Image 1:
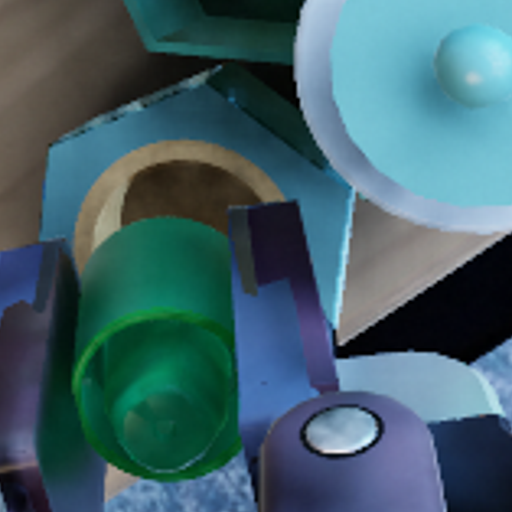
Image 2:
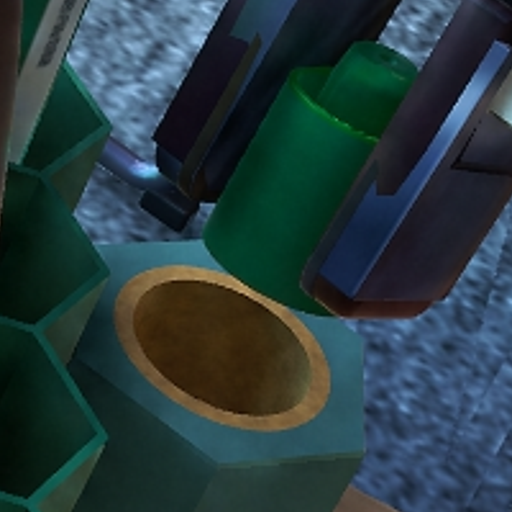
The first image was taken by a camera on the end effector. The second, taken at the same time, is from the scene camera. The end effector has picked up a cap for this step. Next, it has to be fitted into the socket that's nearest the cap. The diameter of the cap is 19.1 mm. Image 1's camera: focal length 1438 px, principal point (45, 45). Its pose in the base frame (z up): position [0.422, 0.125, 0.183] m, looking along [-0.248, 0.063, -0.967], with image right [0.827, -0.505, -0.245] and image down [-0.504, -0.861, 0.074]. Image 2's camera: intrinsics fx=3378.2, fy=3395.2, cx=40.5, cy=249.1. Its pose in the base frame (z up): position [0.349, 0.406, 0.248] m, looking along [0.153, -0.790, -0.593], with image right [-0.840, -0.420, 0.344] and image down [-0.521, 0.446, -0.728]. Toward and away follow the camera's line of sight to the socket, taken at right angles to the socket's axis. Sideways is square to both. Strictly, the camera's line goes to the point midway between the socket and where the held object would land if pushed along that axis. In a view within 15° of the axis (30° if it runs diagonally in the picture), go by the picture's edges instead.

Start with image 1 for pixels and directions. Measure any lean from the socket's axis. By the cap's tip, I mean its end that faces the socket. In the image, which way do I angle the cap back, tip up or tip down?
Tip down
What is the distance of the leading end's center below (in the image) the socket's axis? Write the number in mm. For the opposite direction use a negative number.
2.6
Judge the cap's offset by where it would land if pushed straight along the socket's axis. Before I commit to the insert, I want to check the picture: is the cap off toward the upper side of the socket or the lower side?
It's off toward the lower side in the picture.
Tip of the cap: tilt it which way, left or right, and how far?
9° to the right
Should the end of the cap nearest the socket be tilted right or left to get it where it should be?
right
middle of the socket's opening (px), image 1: (185, 253)
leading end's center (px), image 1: (168, 301)
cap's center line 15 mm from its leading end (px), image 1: (166, 368)
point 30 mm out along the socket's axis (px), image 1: (136, 323)
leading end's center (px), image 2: (280, 268)
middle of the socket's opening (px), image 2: (222, 346)
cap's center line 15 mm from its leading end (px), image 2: (340, 152)
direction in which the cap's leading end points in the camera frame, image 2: [-0.40, 0.83, 0.39]
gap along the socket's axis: 11.4 mm
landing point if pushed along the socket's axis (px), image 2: (240, 343)
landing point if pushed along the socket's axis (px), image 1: (185, 276)
